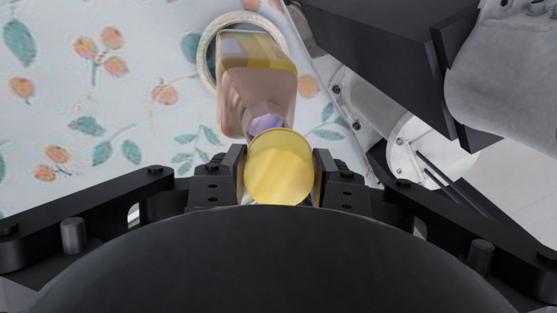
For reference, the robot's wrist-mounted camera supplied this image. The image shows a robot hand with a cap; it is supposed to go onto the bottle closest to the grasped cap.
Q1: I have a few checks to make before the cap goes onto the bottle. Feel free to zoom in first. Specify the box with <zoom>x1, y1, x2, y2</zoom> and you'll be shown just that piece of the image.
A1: <zoom>190, 50, 340, 200</zoom>
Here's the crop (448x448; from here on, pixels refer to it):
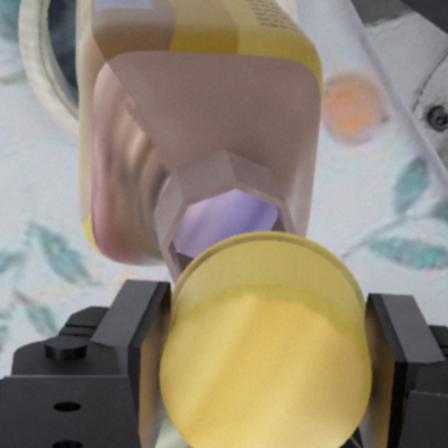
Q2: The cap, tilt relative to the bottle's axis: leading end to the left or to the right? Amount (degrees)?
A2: Right, 8°
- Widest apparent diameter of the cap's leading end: 202 px
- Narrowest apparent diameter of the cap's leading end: 185 px
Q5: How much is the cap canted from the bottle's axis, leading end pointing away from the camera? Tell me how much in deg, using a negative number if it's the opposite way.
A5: +7
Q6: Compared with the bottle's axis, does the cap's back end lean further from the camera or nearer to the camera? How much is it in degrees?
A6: Nearer, 7°
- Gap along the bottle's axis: 32.3 mm
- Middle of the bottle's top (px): (231, 249)
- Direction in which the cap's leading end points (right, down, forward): [0.02, -0.38, 0.93]
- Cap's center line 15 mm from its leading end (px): (265, 365)
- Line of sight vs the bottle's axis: 24°
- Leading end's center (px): (267, 326)
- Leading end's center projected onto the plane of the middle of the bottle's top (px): (241, 249)
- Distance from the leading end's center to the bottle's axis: 1.7 mm
